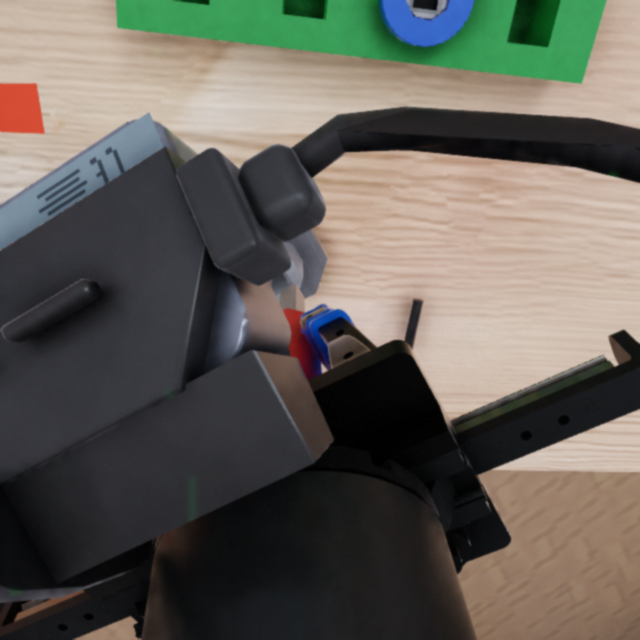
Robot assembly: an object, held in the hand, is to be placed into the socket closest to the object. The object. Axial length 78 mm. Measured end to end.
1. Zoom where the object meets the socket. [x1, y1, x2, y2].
[240, 210, 350, 320]
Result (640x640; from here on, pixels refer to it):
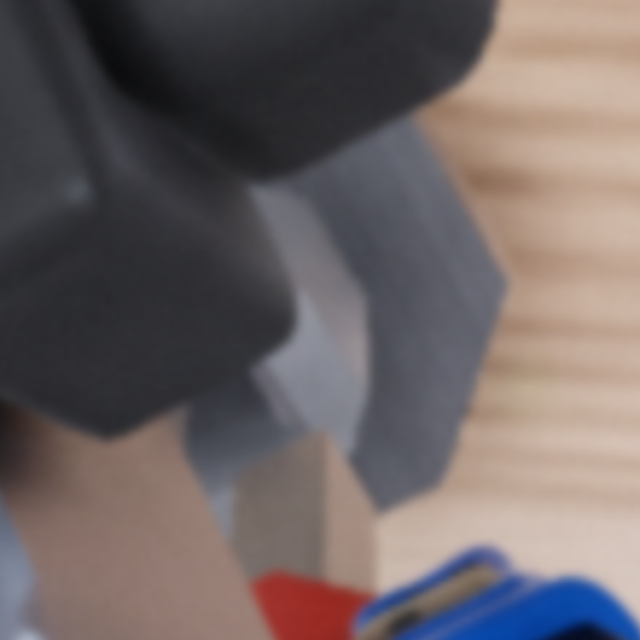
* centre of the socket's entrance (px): (201, 413)
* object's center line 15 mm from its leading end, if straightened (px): (302, 573)
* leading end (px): (305, 481)
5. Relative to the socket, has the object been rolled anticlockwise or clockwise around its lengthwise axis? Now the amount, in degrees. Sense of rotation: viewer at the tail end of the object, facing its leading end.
0.7° anticlockwise
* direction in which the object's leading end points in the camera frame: [-0.03, -0.46, 0.89]
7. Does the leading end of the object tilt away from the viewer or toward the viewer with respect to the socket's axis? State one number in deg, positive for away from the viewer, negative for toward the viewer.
-0.1
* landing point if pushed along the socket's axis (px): (308, 379)
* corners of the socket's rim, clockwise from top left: (93, 384), (229, 314), (307, 441), (173, 508)
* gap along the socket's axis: 18.7 mm
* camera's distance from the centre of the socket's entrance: 25.8 cm
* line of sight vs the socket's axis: 23.7°
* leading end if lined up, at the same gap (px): (190, 516)
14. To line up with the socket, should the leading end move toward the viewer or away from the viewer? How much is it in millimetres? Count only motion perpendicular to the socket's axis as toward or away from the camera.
3.4 mm away
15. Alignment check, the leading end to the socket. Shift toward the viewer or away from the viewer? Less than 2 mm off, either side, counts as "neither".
away
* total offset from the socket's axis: 8.8 mm
